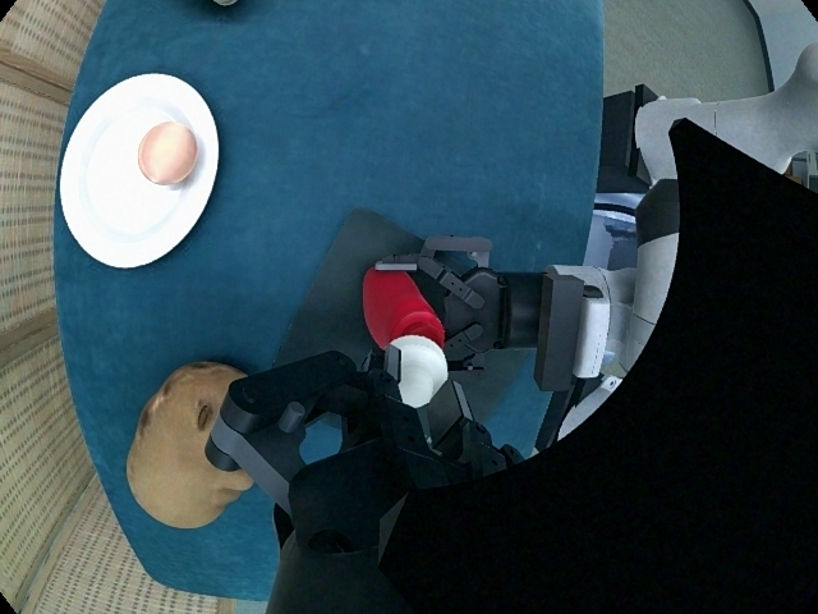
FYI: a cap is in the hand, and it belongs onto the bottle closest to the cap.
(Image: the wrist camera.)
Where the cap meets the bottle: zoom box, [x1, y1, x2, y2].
[300, 250, 470, 420]
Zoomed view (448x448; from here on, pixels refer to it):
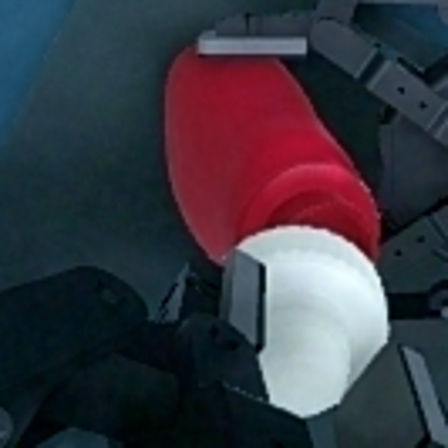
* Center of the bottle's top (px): (325, 257)
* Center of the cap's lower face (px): (294, 309)
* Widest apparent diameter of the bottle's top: 114 px
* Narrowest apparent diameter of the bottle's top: 99 px
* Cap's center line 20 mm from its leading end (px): (297, 354)
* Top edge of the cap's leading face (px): (295, 225)
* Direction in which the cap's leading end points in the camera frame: [-0.01, -0.28, 0.96]
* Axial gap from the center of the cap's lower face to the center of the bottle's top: 41 mm
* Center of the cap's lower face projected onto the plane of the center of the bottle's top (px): (250, 243)
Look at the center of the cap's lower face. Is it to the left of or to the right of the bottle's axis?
Left
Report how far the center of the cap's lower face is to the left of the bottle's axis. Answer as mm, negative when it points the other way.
20
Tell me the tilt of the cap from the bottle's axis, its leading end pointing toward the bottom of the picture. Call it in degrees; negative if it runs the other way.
-1.1
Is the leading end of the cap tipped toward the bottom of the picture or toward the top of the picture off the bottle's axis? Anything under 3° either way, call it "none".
none
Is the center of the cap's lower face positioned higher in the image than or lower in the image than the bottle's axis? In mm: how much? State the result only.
6 mm higher
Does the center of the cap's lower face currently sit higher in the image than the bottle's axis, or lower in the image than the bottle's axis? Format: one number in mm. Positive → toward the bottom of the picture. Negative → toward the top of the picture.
-6
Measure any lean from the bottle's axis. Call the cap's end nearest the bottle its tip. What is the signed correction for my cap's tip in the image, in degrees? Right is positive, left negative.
-14.9°
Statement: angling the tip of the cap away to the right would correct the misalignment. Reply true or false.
false
